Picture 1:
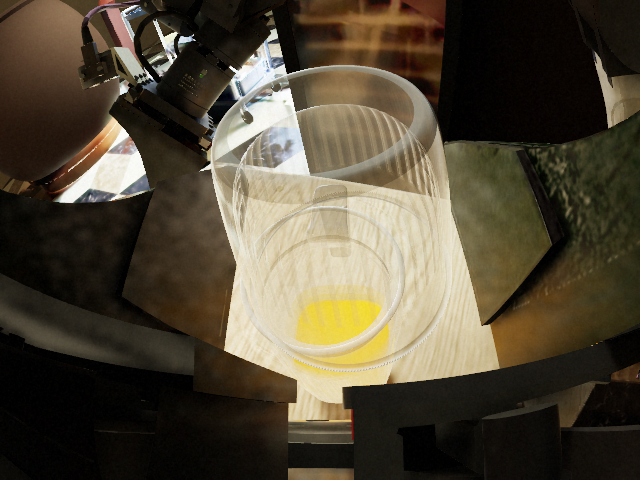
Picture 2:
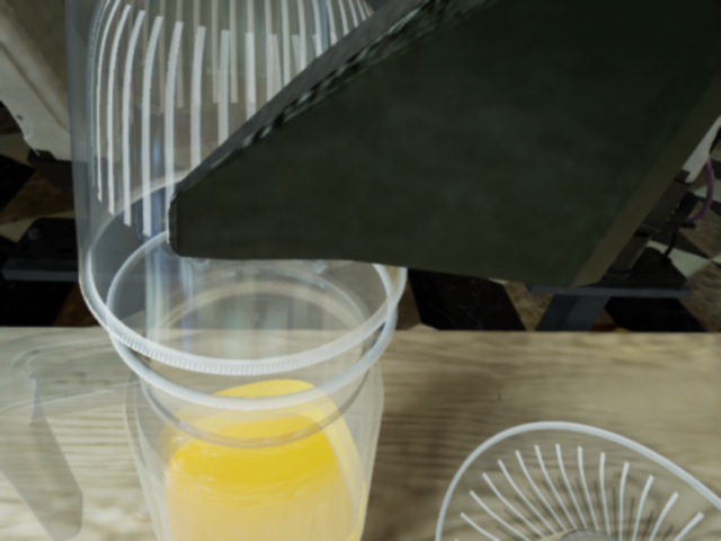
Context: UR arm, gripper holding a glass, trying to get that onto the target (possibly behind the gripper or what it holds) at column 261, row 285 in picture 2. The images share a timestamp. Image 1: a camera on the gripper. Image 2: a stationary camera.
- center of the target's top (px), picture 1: (319, 270)
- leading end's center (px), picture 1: (348, 270)
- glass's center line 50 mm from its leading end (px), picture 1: (333, 189)
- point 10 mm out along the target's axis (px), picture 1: (316, 259)
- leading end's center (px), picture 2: (255, 248)
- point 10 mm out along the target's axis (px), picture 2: (261, 256)
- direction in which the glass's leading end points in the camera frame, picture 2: [-0.13, 0.74, 0.66]
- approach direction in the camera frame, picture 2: [-0.14, 0.76, 0.63]
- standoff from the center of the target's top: 2.5 mm
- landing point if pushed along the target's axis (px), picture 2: (255, 255)
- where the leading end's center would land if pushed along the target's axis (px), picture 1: (349, 272)
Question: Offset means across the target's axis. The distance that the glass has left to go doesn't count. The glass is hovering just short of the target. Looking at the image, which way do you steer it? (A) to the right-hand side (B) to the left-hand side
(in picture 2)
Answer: A
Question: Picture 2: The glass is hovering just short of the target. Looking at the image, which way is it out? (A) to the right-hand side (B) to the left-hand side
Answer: B
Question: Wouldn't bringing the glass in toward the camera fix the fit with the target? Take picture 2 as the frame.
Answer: Yes
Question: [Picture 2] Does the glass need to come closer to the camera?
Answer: Yes.
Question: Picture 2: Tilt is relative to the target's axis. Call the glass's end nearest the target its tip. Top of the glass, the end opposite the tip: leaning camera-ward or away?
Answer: Camera-ward
